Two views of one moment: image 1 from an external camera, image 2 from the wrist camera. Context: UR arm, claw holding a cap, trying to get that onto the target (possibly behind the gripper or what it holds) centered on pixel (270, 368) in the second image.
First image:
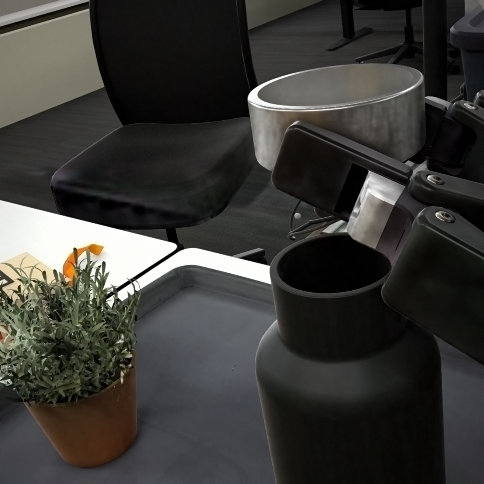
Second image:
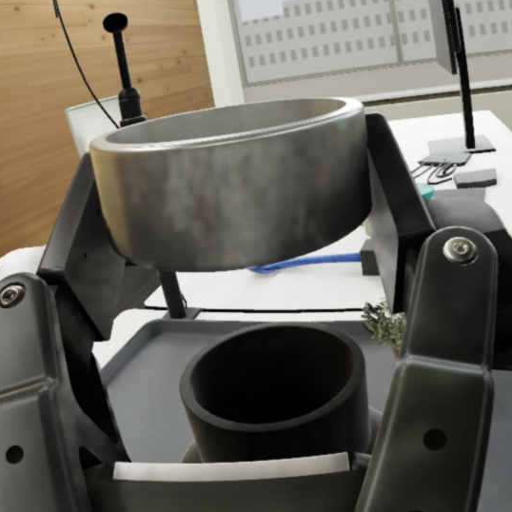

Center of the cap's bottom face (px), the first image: [339, 148]
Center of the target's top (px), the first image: [334, 262]
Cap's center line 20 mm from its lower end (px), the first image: [334, 89]
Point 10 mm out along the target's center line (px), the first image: [332, 237]
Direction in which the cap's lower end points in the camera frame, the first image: [0.15, 0.90, 0.42]
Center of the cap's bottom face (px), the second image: [240, 218]
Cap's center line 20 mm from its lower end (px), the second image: [226, 126]
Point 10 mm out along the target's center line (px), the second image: [264, 337]
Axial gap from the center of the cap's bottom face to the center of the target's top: 44 mm
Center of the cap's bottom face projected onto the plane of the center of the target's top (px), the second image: [272, 382]
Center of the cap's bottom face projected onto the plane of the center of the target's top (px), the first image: [350, 262]

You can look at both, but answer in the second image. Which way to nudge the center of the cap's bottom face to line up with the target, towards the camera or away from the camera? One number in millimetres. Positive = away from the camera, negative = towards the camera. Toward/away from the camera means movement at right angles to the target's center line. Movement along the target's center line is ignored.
6

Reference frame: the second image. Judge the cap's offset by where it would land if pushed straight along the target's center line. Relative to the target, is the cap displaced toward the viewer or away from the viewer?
Toward the viewer

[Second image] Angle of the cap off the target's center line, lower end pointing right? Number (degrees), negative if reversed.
-2

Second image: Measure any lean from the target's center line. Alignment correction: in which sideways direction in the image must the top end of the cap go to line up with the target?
Left

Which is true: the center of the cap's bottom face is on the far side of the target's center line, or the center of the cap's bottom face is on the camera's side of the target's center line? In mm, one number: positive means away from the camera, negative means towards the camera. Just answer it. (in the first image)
-2

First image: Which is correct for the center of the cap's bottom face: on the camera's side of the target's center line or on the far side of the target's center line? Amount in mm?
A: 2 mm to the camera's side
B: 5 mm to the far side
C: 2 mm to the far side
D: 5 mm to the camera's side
A
